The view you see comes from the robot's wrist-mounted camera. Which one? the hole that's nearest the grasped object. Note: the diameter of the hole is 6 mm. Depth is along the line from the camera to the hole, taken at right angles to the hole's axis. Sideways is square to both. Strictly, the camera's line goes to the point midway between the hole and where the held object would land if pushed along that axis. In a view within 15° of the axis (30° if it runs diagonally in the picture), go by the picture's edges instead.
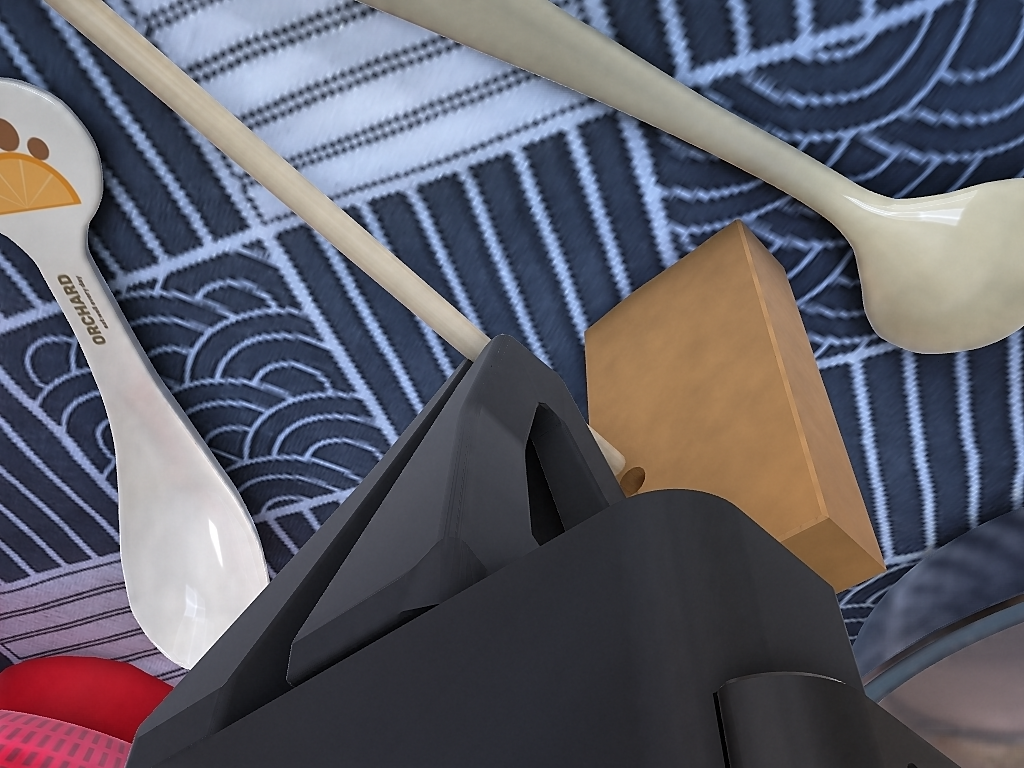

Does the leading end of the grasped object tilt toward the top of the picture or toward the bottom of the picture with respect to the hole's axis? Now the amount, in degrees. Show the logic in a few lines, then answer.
Leading end at (617, 467)
50 mm back along its center line: (401, 282)
If it were straight, that would be at (400, 292)
The difference has a component of 8.5 px toward the top of the picture
At about 6.75 px/mm, that's 8.5 / 6.75 = 1.3 mm
Its tail end leans asin(1.3 / 50) = 1° that way, so its leading end points toward the bottom of the picture
So: down, 1 degree
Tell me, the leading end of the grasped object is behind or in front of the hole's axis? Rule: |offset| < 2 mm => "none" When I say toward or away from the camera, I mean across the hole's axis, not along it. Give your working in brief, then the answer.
Leading end at (617, 467), hole at (631, 481)
Gap along the axis ≈ 4.0 mm
Pushed straight in, it lands at (632, 479)
Its miss has a component of 0.4 px away from the viewer
Scale that way ≈ 3.51 px/mm
Offset = 0.4 / 3.51 = 0.1 mm
So: none
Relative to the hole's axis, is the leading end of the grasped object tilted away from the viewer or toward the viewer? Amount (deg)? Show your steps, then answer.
If it were straight, the grasped object would be seen about 54° from end-on
It's seen about 57° from end-on
Its tail end leans 57 - 54 = 3° away from the viewer, so its leading end points toward the viewer
So: toward, 3 degrees
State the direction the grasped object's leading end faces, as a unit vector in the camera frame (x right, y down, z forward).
[0.69, 0.59, 0.42]
